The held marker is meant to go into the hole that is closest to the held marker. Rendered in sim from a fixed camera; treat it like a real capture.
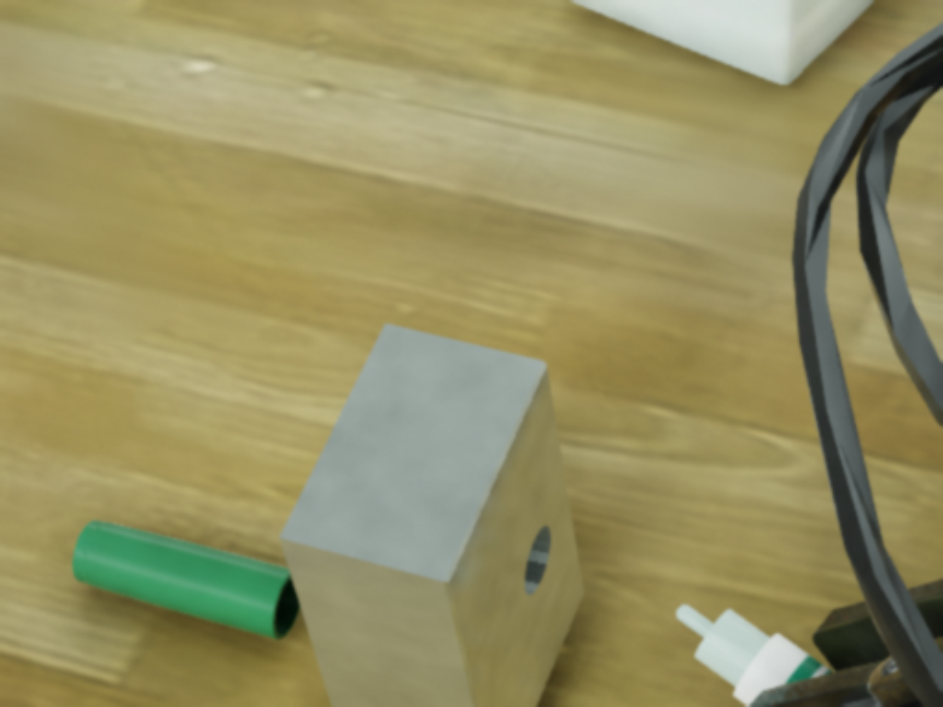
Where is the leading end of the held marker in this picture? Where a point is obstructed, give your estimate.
(677, 608)

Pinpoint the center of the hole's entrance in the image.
(537, 560)

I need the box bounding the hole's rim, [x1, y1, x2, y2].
[524, 525, 550, 595]

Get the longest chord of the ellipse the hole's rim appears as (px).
72

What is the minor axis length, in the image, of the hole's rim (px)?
19

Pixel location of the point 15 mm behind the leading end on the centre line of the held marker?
(743, 655)

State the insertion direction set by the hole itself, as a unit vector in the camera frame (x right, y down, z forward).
[-0.93, -0.22, 0.31]

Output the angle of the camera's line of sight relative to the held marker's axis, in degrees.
81.2

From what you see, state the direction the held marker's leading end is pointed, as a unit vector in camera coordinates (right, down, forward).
[-0.79, -0.56, 0.26]

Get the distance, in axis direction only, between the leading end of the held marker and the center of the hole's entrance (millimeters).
28.1

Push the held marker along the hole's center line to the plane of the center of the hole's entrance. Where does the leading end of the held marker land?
(536, 571)

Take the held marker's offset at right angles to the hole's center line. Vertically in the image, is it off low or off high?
Low

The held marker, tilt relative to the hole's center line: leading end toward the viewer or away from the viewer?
toward

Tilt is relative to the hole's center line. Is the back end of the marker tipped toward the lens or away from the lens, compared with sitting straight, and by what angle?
Away from the lens, 3.3°

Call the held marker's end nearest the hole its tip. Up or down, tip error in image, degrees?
Up 20.8°

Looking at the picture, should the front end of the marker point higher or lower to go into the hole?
lower
